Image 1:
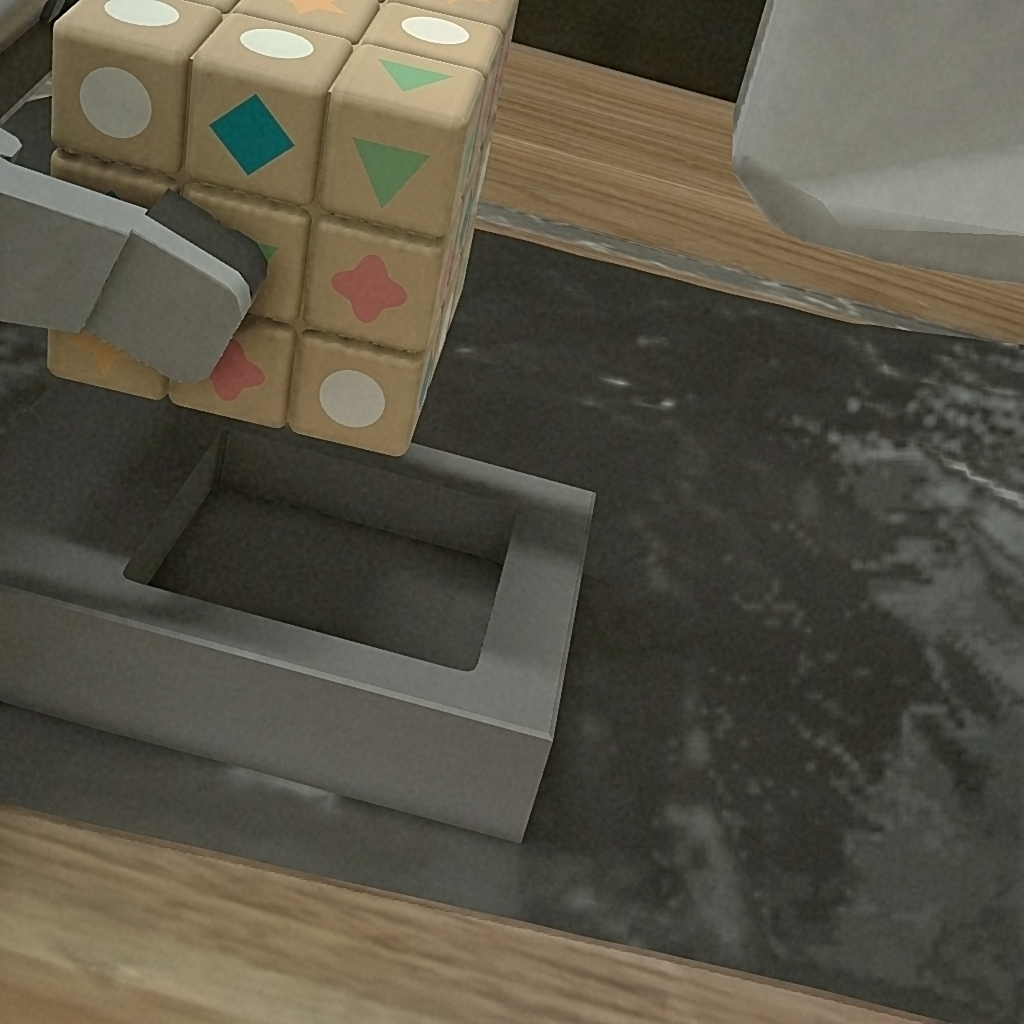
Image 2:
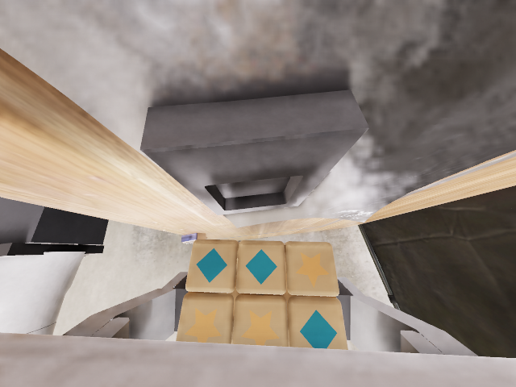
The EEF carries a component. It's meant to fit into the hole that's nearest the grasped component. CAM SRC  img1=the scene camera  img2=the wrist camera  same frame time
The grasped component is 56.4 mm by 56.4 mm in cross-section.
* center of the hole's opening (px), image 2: [255, 197]
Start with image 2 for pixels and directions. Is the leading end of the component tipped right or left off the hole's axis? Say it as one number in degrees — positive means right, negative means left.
8
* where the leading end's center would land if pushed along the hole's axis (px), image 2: [255, 188]
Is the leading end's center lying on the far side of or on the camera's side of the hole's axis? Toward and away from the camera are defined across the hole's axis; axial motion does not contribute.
camera's side
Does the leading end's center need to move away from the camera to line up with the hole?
yes
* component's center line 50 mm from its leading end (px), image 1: [304, 42]
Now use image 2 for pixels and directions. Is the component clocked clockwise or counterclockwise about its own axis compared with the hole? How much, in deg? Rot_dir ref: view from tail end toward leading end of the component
counterclockwise, 1°
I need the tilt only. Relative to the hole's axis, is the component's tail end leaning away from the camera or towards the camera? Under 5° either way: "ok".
ok
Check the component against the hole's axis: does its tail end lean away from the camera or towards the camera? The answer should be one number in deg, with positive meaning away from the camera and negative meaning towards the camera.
-2
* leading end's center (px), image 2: [261, 244]
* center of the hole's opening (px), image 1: [337, 539]
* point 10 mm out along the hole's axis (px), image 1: [347, 490]
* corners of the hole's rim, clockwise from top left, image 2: [203, 185], [304, 175], [286, 203], [224, 211]
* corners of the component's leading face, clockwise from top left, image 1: [159, 222], [461, 293], [403, 463], [44, 379]
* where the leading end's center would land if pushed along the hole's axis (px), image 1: [239, 511]
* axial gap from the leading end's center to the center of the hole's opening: 3.49 cm
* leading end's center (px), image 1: [271, 332]
